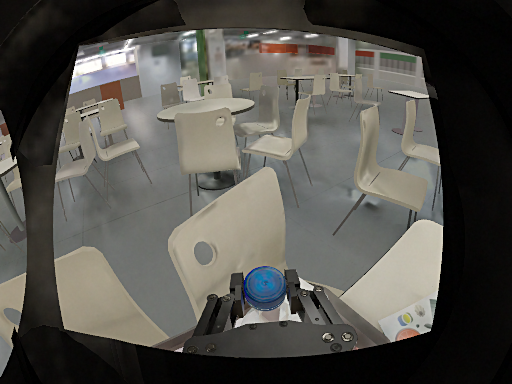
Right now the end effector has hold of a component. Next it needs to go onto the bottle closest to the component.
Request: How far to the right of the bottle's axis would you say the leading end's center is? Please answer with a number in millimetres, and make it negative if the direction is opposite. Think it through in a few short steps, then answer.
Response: Leading end at x=265, y=293, bottle at x=273, y=309
Gap along the axis ≈ 23.1 mm
Pushed straight on, it lands at x=265, y=308
Its miss has a component of 7.9 px left
Scale that way ≈ 1.2 px/mm
Offset = 7.9 / 1.2 = 6.6 mm
Final answer: -6.6
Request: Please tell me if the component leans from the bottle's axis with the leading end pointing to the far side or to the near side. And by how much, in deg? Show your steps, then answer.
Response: Leading end at x=265, y=293
10 mm back along its center line: x=265, y=287
If it were straight, that would be at x=265, y=285
The difference has a component of 1.4 px to the near side
At about 1.08 px/mm, that's 1.4 / 1.08 = 1.3 mm
Its tail end leans asin(1.3 / 10) = 7° that way, so its leading end points to the far side
Final answer: 7° to the far side
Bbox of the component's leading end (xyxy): [244, 276, 285, 311]
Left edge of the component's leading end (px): x=244, y=293
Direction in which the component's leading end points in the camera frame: [0.05, 0.77, 0.63]
